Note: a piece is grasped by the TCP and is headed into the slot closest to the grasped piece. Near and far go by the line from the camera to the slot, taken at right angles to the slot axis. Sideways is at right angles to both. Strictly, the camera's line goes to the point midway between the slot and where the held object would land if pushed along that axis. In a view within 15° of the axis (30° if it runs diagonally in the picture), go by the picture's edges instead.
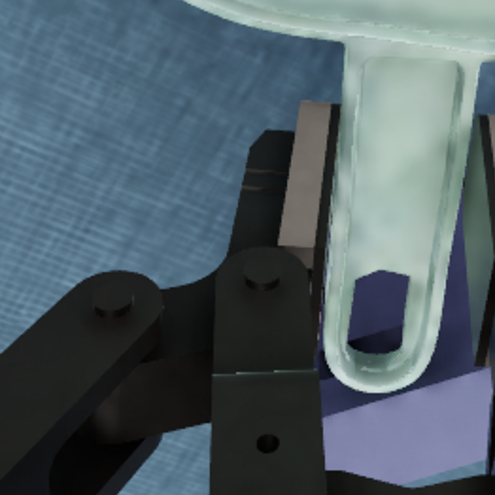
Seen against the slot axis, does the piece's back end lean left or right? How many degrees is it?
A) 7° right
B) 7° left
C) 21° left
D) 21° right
D
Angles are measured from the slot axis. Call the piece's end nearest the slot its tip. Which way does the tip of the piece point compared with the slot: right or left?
Left
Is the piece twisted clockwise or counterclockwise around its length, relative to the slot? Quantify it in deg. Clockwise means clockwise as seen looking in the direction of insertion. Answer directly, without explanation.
clockwise, 2°
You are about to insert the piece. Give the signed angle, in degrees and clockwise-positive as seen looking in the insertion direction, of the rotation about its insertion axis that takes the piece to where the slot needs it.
-2°
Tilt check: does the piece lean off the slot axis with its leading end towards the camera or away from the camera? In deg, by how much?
away, 10°
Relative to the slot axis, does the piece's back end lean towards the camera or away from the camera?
towards
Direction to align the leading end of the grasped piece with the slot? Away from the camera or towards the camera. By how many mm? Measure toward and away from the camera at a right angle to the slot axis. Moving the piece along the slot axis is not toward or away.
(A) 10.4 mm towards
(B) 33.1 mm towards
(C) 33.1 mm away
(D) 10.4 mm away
D
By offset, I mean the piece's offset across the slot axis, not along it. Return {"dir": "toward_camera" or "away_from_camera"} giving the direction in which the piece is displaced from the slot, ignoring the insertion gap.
{"dir": "toward_camera"}
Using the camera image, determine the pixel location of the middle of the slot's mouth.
[369, 350]
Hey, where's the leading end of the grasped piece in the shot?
[374, 379]
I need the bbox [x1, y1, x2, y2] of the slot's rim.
[317, 319, 421, 382]
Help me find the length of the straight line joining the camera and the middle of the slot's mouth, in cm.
25.0 cm
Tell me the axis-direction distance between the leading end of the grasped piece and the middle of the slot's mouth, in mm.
2.0 mm
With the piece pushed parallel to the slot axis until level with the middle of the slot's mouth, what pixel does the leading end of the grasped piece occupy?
[377, 386]
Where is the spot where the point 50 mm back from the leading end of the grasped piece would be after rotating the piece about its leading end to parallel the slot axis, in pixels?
[281, 182]
